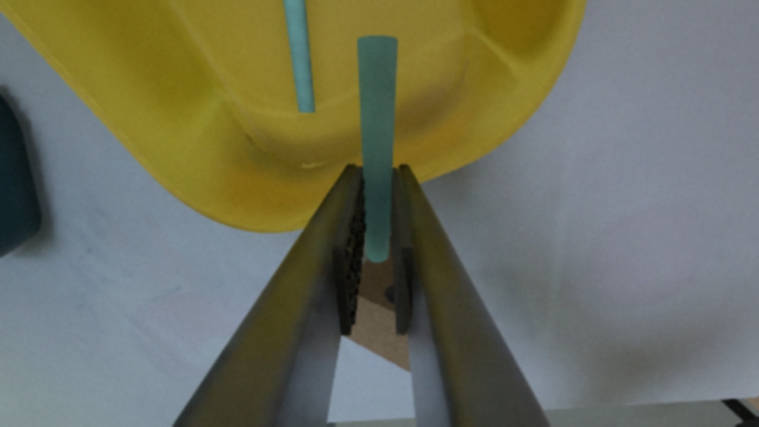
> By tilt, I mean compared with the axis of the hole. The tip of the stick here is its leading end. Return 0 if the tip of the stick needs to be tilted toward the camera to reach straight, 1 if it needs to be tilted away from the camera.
0
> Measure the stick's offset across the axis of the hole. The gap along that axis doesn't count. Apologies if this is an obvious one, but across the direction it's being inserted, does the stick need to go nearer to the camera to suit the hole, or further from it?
further
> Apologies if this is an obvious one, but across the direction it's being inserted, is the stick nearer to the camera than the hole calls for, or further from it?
nearer
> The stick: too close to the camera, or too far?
Too close
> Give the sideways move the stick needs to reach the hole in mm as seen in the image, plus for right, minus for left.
+9.7 mm
